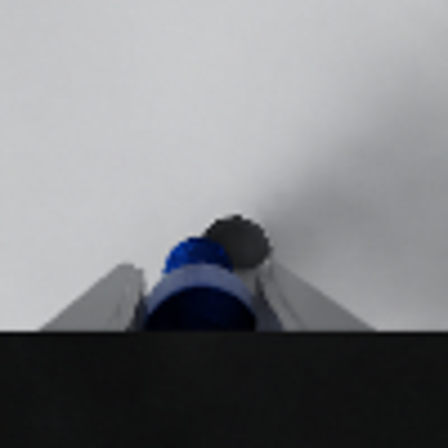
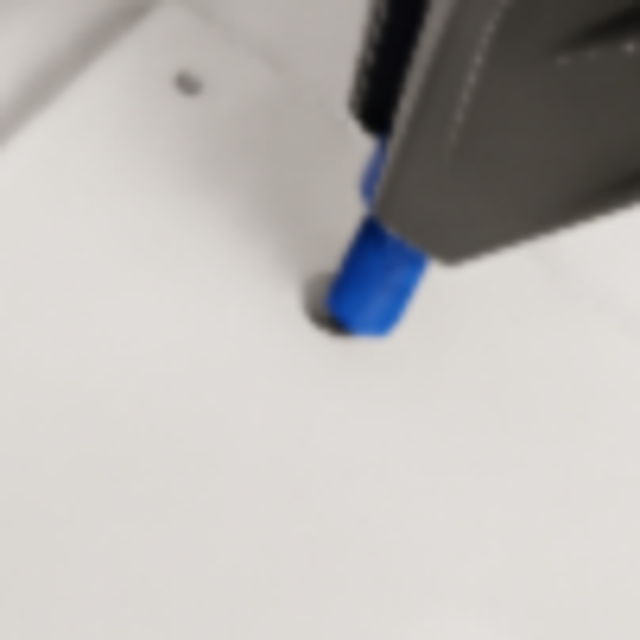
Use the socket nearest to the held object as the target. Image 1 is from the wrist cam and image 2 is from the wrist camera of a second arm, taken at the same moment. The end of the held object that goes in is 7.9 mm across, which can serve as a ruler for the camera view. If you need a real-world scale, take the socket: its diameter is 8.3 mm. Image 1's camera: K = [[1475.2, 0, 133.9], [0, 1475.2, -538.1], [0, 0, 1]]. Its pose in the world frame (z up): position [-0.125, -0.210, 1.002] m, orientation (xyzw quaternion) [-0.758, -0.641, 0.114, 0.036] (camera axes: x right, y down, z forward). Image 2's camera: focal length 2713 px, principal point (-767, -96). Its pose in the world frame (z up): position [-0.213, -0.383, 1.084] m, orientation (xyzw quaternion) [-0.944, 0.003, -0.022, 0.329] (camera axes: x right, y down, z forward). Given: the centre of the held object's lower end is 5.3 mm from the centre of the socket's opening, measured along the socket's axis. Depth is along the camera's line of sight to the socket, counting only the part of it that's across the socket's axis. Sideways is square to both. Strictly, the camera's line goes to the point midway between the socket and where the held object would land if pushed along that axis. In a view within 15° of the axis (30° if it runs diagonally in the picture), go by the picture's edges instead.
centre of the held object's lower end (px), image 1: (198, 274)
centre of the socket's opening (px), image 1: (235, 257)
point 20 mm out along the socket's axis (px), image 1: (223, 321)
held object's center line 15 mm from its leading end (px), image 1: (200, 316)
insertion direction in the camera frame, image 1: [0.13, 0.20, 0.97]
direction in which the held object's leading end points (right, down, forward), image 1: [0.03, 0.25, 0.97]
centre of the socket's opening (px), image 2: (337, 303)
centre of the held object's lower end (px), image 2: (361, 309)
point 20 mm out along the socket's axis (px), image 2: (403, 210)
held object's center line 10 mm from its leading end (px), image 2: (388, 255)
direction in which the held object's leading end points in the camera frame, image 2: [0.00, 0.70, 0.71]
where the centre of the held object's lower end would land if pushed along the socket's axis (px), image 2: (344, 333)
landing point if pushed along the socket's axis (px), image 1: (202, 258)

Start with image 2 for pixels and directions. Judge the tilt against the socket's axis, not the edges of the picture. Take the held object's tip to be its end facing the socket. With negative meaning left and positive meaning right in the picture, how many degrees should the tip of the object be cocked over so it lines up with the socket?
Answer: -6°

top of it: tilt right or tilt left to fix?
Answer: right

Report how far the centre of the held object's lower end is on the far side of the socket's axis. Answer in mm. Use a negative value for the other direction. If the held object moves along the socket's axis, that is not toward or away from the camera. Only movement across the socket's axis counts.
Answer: -3

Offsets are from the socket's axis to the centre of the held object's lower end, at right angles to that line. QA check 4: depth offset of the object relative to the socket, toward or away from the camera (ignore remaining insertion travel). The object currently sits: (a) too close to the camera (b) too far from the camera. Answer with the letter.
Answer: a

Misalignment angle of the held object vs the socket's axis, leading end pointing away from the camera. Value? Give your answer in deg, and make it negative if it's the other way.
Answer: -3

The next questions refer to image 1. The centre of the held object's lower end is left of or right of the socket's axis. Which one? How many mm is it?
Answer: left, 4 mm

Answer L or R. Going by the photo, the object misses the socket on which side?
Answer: L

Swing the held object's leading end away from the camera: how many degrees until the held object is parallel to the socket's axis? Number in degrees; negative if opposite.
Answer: -4
